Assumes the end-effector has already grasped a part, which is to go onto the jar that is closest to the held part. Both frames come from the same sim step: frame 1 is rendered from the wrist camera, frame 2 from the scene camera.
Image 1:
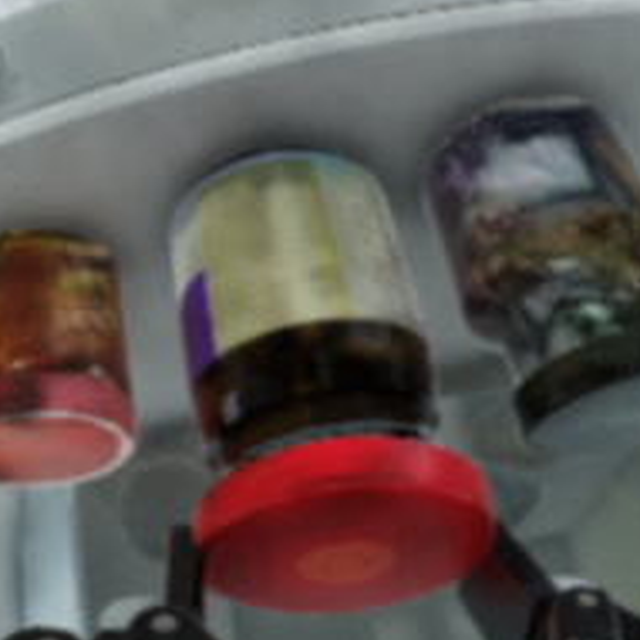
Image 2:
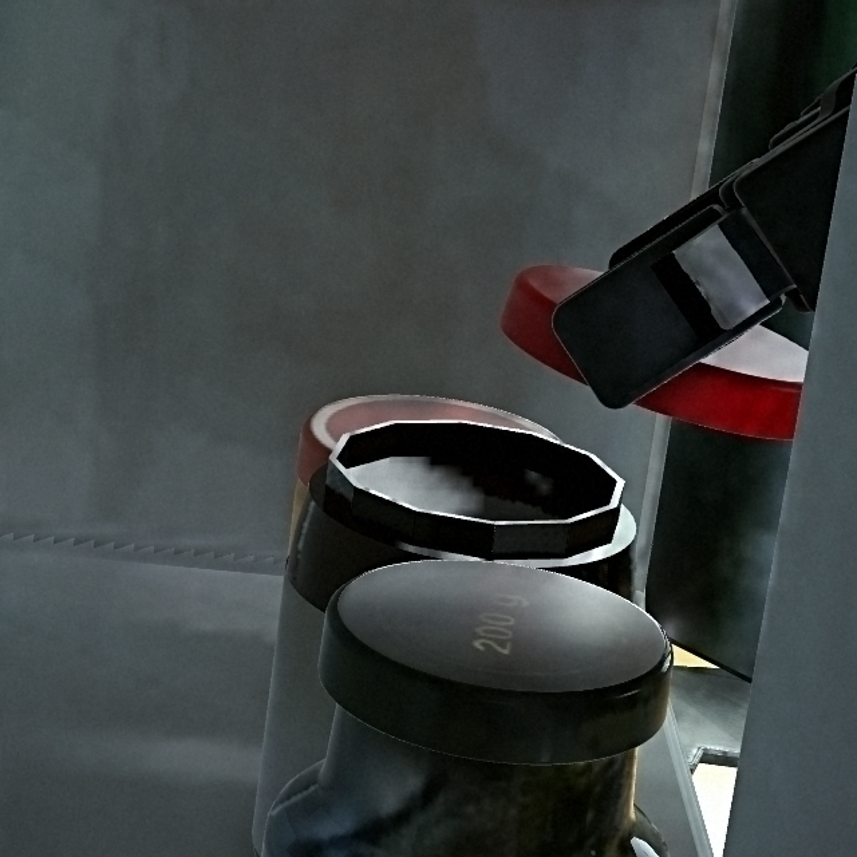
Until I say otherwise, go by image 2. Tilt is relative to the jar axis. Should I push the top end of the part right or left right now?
Left
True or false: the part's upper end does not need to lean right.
true
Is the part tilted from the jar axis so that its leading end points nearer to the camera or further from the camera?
Nearer
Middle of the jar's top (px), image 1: x=328, y=467
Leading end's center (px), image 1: x=341, y=517
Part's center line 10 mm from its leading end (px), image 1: x=346, y=559
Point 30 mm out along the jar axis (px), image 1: x=349, y=577
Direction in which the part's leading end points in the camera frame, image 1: [-0.01, -0.86, 0.51]
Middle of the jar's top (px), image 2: x=477, y=469
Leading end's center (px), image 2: x=658, y=375
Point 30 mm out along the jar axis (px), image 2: x=497, y=321
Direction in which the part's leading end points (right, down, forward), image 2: [-0.30, 0.92, 0.24]
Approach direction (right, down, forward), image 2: [-0.12, 0.94, 0.32]
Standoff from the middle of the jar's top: 23 mm
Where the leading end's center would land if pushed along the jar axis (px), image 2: x=640, y=488
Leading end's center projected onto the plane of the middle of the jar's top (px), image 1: x=322, y=420
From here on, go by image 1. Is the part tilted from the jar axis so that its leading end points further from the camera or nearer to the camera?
Further
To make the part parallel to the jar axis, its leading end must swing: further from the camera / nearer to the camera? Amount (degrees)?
11° nearer
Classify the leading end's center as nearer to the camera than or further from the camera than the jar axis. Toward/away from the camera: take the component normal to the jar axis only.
Nearer
